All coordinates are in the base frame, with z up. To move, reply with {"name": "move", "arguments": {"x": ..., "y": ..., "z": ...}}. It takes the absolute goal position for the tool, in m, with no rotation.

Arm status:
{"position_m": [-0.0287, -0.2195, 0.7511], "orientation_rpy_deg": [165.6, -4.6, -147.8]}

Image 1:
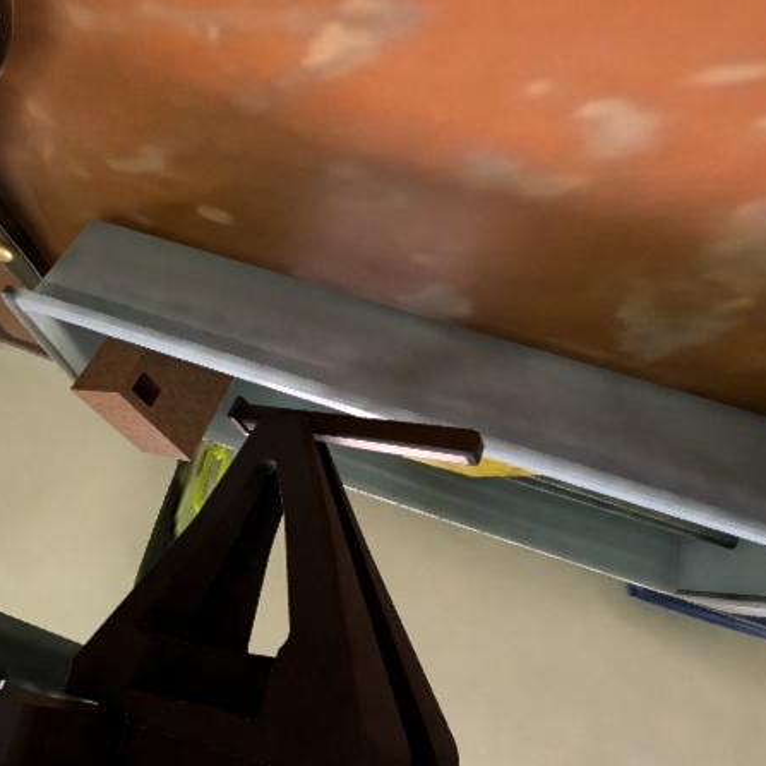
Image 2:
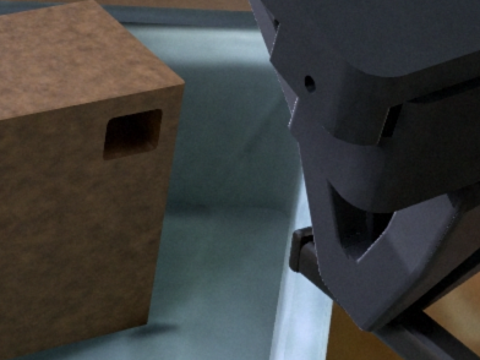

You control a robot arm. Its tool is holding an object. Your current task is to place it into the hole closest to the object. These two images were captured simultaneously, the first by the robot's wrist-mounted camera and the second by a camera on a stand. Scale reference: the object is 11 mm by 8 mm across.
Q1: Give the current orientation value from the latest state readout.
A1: [165.6, -4.6, -147.8]
